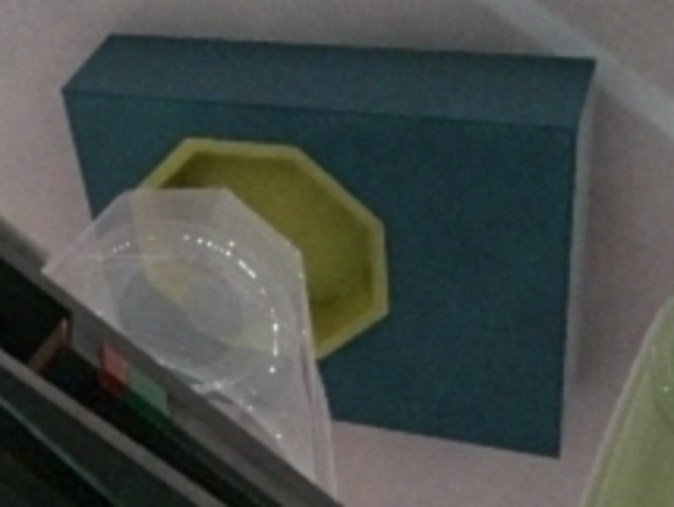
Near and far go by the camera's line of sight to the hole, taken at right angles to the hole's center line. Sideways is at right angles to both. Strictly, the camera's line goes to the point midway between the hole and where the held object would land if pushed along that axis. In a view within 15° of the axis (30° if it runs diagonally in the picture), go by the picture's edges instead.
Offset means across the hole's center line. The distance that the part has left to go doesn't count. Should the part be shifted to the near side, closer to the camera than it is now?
No

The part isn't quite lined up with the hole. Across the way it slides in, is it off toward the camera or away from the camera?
toward

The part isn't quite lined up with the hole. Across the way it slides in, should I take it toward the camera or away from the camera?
away

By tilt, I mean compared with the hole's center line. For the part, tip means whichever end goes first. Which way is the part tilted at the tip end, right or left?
Left

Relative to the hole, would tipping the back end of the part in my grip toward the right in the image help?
No

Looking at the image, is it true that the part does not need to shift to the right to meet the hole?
No

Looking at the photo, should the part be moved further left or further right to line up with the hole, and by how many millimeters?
Further right, 8 mm

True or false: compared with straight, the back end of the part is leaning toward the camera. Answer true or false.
true

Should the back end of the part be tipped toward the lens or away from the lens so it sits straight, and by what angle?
Away from the lens, 19°

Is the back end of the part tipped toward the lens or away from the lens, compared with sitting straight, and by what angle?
Toward the lens, 19°
